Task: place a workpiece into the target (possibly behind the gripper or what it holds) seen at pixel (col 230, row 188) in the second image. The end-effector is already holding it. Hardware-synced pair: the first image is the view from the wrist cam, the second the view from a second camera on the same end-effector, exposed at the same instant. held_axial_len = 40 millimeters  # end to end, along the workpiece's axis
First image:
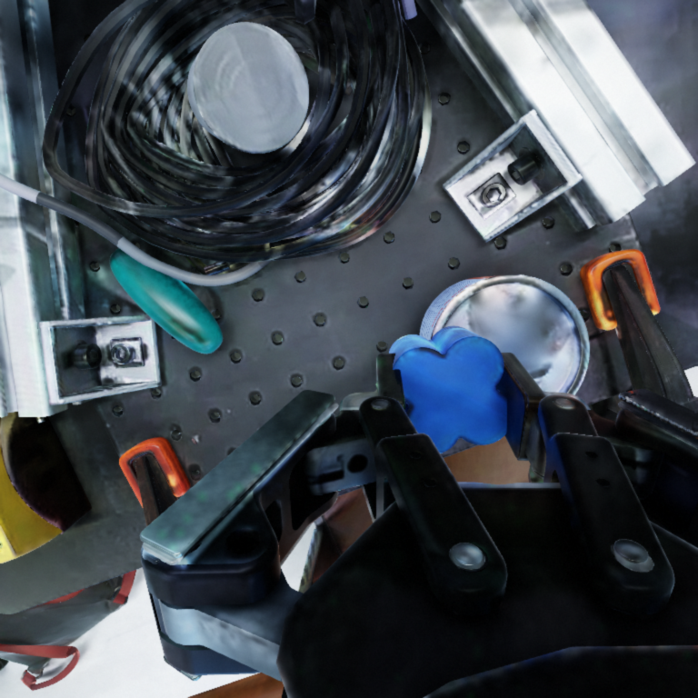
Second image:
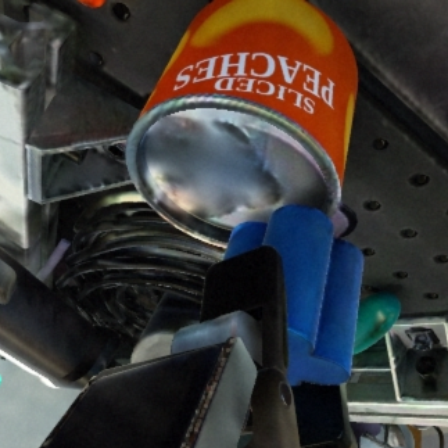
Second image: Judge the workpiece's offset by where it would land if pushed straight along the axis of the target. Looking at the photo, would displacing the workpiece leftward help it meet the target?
Yes
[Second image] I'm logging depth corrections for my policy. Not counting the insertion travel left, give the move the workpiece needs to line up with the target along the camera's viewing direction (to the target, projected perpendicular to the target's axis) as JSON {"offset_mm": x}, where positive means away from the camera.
{"offset_mm": -18}
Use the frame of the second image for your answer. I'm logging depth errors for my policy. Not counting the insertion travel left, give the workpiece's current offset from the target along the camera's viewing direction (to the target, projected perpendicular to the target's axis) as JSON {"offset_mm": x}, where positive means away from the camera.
{"offset_mm": 18}
